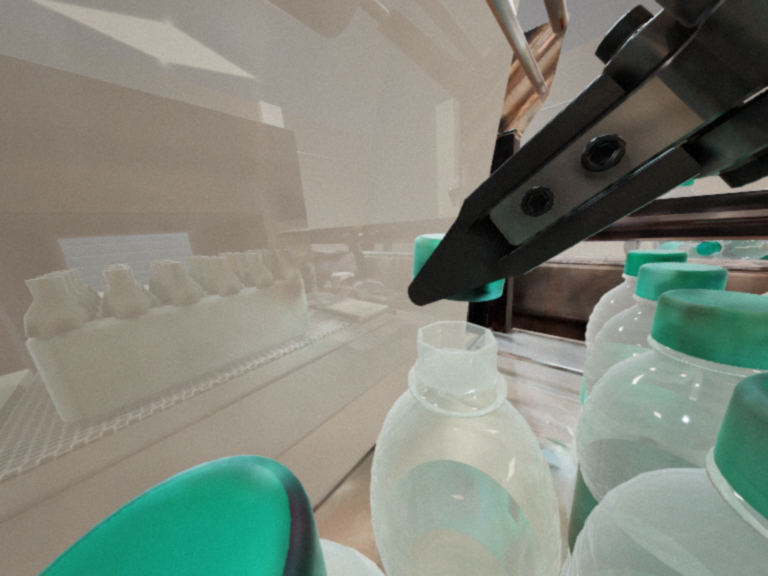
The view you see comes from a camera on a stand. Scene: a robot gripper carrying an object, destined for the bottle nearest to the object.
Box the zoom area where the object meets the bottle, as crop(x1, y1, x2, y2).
crop(370, 240, 540, 410)
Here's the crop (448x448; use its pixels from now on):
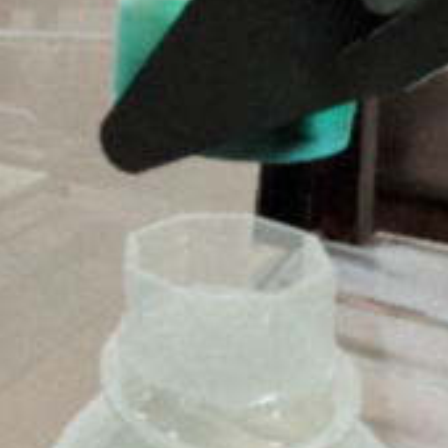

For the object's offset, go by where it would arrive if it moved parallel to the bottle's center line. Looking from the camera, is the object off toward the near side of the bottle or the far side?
Far side

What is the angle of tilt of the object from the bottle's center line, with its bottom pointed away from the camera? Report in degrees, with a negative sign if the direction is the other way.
2

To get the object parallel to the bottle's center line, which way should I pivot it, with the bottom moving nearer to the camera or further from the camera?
Nearer

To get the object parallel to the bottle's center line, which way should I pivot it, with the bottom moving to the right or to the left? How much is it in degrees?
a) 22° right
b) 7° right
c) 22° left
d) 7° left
b

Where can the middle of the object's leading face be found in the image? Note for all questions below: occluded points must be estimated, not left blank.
(223, 124)

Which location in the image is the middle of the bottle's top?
(222, 250)

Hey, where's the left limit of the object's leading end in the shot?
(111, 113)

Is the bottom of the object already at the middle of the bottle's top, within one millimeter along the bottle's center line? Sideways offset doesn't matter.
No

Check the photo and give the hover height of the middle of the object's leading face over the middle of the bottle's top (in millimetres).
13

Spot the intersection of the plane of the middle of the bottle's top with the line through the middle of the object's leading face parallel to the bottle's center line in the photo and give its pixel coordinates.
(224, 213)
